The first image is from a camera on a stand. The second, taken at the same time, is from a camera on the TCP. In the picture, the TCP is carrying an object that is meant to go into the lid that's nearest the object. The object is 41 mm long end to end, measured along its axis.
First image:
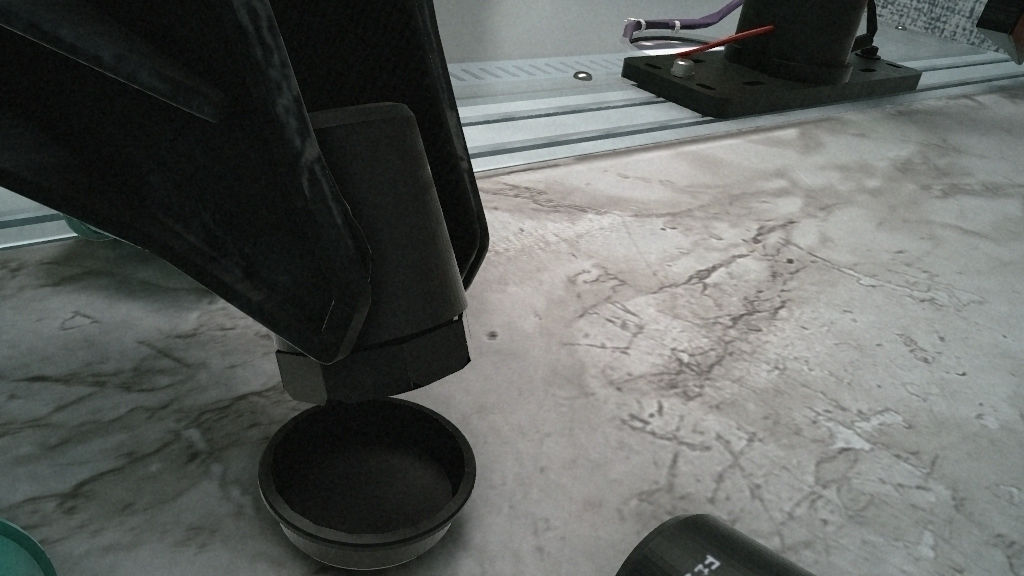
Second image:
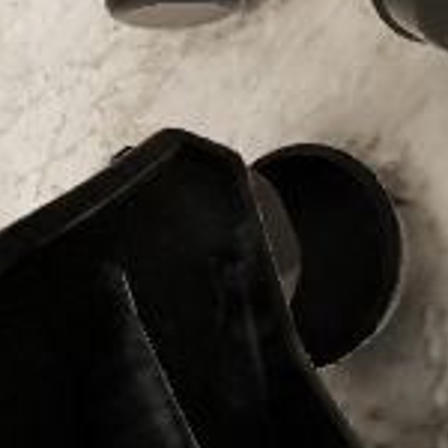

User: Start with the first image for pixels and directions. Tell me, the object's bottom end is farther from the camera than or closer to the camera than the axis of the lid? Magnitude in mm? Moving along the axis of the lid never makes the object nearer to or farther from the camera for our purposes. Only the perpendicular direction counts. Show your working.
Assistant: The first image: leading end at (384, 370), lid at (370, 460)
The second image: leading end at (209, 245), lid at (291, 255)
Let g be the gap along the axis, d the offset away from the first image's camera, and s the offset to the right in the first image
s ≈ 1.5 mm
In the first image it looks 14.2 mm out along the axis: 0.73 g + 0.68 d = 14.2
In the second image it looks 1.1 mm across the axis (down is positive): 0.96 d - 0.28 s = 1.1
Solving: g = 18.0 mm, d = 1.6 mm
=> Farther, 1.6 mm

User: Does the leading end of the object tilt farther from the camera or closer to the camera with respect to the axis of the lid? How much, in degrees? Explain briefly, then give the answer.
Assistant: If it were straight, the object would be seen about 53° from end-on
It's seen about 75° from end-on
Its rear end leans 75 - 53 = 22° farther from the camera, so its leading end points closer to the camera
=> Closer, 22°

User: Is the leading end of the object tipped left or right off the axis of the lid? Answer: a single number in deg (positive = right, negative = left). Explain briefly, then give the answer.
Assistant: Leading end at (384, 370)
30 mm back along its center line: (344, 186)
If it were straight, that would be at (393, 201)
The difference has a component of 52.3 px left
At about 6.87 px/mm, that's 52.3 / 6.87 = 7.6 mm
Its rear end leans asin(7.6 / 30) = 15° that way, so its leading end points right
=> 15
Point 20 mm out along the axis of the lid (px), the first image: (375, 366)
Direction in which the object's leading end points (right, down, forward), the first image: [0.17, 0.97, 0.19]
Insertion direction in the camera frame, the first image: [-0.13, 0.86, 0.50]
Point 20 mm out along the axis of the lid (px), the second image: (211, 237)
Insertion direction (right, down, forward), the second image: [0.71, 0.16, 0.69]
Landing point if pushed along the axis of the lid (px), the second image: (279, 260)
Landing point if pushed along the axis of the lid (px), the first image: (379, 454)

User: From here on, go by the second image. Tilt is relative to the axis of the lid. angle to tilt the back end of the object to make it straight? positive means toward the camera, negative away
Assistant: -9°

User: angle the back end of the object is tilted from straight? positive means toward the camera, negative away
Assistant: +9°
